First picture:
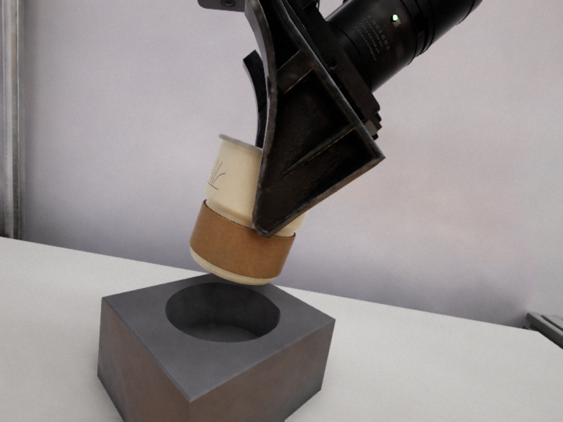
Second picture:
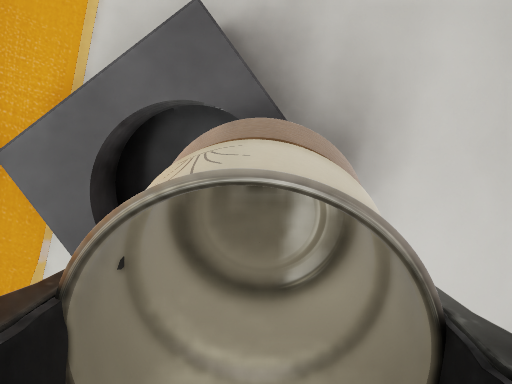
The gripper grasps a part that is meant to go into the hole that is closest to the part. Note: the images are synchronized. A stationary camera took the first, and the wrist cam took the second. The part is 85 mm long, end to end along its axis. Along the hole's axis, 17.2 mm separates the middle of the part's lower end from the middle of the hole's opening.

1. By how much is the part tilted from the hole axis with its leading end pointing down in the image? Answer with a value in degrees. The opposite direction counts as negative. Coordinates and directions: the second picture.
-12
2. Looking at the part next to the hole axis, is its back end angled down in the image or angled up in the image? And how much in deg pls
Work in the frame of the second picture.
down, 12°
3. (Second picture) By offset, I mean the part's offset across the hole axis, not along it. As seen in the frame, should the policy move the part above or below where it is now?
Above
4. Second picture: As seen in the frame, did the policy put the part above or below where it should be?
Below
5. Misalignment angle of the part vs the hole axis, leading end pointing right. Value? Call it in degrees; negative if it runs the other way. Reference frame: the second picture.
1
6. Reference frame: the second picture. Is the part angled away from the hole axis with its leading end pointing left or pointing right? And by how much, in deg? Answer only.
right, 1°
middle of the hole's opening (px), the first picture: [225, 307]
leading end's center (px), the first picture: [232, 264]
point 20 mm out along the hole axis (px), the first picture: [229, 278]
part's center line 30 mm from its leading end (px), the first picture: [247, 226]
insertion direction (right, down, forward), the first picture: [-0.16, 0.97, 0.18]
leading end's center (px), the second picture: [262, 212]
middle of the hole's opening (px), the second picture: [182, 194]
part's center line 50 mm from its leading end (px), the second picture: [254, 280]
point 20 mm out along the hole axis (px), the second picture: [172, 201]
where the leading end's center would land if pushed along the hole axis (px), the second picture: [262, 205]
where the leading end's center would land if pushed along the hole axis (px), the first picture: [229, 286]
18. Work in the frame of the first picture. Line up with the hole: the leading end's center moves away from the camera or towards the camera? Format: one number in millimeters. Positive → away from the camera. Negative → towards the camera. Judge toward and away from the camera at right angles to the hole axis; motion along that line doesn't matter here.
-31.0
